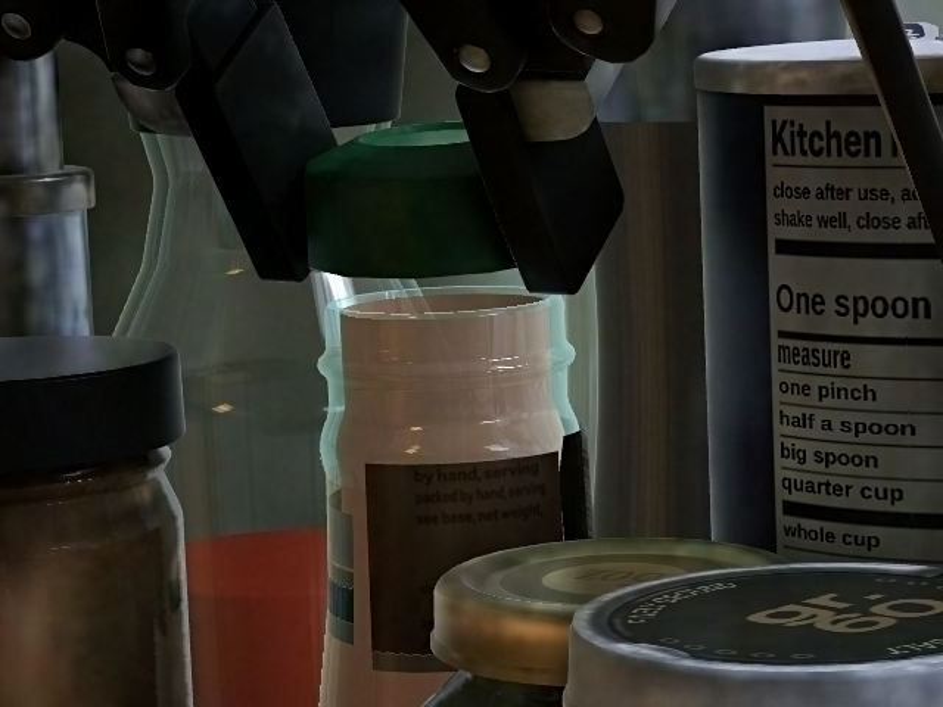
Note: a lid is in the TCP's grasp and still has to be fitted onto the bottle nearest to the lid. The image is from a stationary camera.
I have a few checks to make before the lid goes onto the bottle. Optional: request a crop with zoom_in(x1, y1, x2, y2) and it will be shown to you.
zoom_in(220, 0, 740, 520)
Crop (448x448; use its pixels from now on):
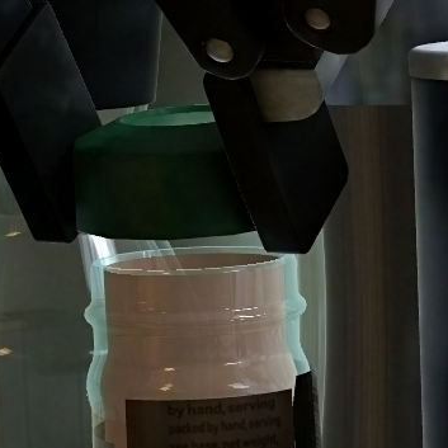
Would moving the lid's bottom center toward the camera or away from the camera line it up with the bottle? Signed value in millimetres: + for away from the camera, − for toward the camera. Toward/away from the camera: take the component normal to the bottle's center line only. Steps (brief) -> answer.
Bottom at (195, 217), bottle at (193, 257)
Gap along the axis ≈ 6.7 mm
Pushed straight on, it lands at (197, 256)
Its miss has a component of 1.3 px away from the camera
Scale that way ≈ 0.69 px/mm
Offset = 1.3 / 0.69 = 1.9 mm
Final answer: -1.9
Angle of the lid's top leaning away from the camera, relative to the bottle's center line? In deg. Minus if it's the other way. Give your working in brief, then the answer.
If it were straight, the lid would be seen about 84° from end-on
It's seen about 80° from end-on
Its top leans 84 - 80 = 4° toward the camera, so its bottom points away from the camera
Final answer: -4
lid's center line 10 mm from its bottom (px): (191, 159)
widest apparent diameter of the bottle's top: 207 px
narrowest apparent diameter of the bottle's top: 24 px
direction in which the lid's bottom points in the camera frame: [0.08, 0.98, 0.21]
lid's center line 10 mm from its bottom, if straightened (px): (193, 158)
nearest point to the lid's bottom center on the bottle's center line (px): (191, 218)
